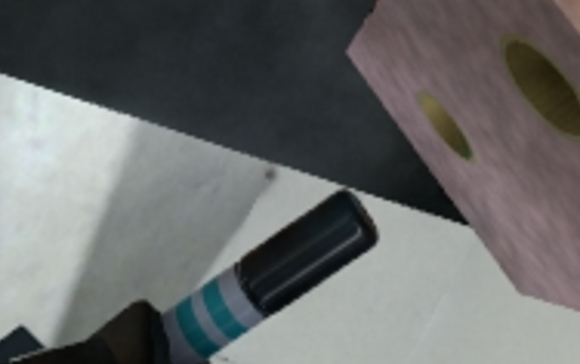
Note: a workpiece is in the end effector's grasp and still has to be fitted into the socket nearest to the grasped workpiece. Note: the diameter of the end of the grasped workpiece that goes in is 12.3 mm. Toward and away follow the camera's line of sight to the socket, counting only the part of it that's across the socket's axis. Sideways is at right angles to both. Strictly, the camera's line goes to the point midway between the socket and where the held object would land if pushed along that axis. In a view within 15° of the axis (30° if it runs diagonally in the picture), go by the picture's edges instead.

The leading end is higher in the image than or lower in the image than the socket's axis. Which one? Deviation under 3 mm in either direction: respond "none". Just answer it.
lower

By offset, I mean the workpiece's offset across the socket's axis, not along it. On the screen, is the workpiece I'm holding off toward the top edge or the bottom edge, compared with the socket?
bottom

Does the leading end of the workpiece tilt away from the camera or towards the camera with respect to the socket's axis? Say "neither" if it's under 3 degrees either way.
towards

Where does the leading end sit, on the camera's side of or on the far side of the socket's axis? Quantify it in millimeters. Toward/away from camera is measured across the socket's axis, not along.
Unclear from this view: probably between 1 mm to the camera's side and 10 mm to the far side. I'd look again from closer, or from another side.
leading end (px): (364, 212)
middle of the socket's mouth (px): (445, 127)
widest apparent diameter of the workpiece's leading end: 66 px
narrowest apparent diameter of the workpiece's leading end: 10 px
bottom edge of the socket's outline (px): (470, 159)
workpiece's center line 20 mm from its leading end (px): (278, 271)
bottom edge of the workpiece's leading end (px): (382, 240)
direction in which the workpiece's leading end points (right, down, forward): [0.82, -0.58, -0.06]
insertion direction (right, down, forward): [0.81, -0.54, 0.21]
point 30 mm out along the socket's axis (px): (319, 221)

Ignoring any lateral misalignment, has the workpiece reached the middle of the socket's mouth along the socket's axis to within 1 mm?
no
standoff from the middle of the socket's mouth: 22 mm
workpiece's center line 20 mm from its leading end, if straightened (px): (277, 277)
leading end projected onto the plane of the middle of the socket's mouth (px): (454, 145)
